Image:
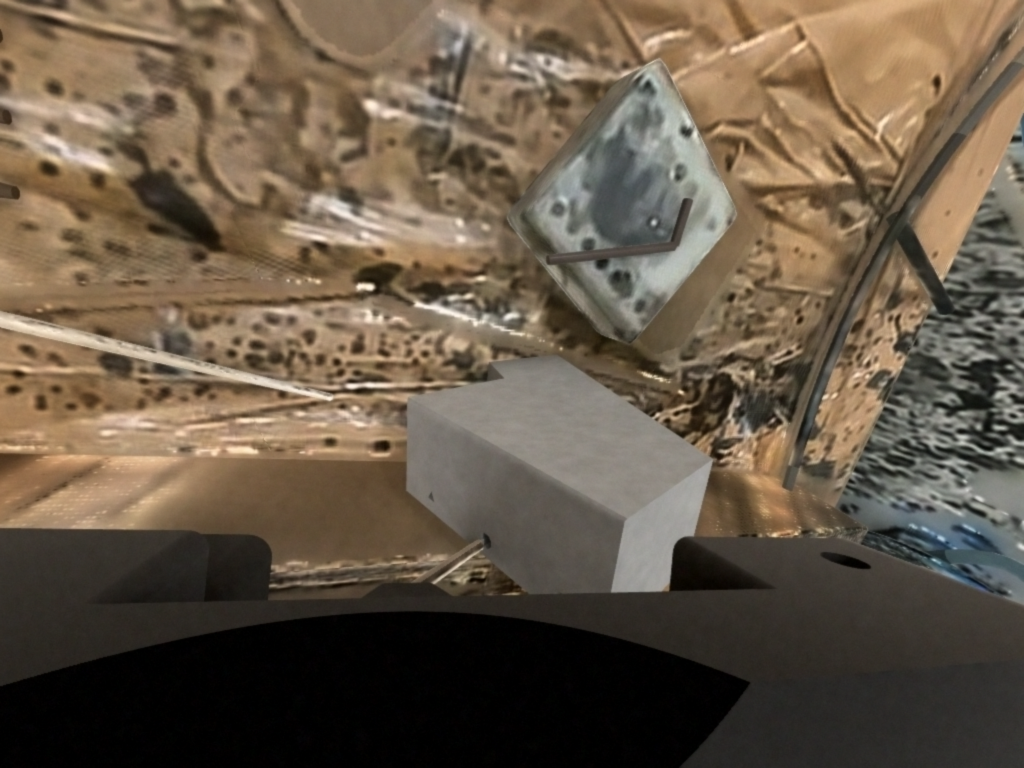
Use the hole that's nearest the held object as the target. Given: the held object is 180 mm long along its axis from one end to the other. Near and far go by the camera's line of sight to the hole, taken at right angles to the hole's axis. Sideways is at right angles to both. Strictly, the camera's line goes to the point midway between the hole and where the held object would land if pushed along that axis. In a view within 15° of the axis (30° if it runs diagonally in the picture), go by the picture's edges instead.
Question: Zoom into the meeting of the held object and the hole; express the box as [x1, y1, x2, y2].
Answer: [400, 470, 530, 600]
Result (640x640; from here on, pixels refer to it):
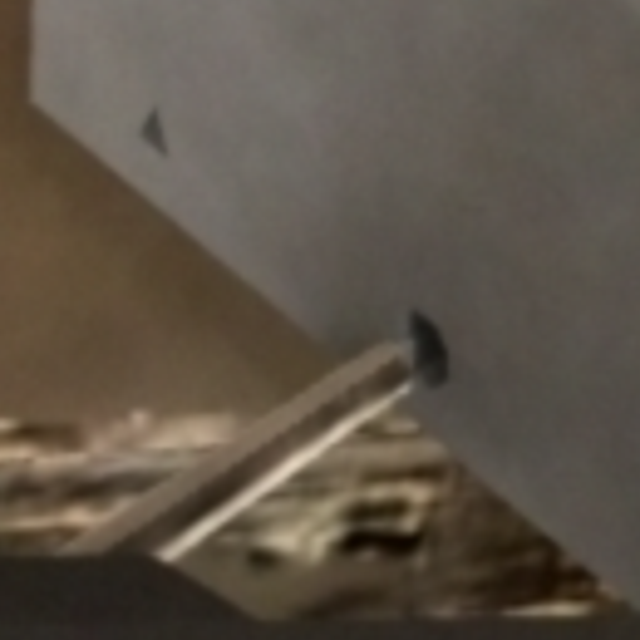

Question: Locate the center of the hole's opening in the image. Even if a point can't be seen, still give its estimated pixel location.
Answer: (423, 350)

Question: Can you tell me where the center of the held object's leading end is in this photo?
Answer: (401, 361)

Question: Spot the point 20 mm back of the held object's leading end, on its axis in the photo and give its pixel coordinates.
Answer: (174, 515)

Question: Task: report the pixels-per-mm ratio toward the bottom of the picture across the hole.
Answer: 15.7

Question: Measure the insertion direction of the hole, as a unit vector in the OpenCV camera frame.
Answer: [0.72, -0.15, 0.68]

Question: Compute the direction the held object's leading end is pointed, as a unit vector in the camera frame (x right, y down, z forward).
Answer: [0.61, -0.16, 0.78]

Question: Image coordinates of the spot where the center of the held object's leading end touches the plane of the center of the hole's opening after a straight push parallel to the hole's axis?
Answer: (419, 351)

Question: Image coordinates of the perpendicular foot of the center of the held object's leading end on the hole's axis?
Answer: (405, 359)

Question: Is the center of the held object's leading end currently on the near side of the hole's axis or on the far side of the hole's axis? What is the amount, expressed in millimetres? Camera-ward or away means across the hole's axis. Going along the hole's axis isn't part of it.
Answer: Far side, 0.5 mm

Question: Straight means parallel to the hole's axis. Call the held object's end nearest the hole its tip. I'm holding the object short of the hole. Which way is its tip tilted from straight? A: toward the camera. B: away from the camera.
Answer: B

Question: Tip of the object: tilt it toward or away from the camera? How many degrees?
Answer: Toward, 7°

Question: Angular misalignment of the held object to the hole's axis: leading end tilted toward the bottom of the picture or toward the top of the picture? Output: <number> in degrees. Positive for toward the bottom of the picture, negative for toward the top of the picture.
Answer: -5

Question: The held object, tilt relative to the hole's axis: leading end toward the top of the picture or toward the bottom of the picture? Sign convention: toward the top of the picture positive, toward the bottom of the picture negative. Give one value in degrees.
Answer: 5
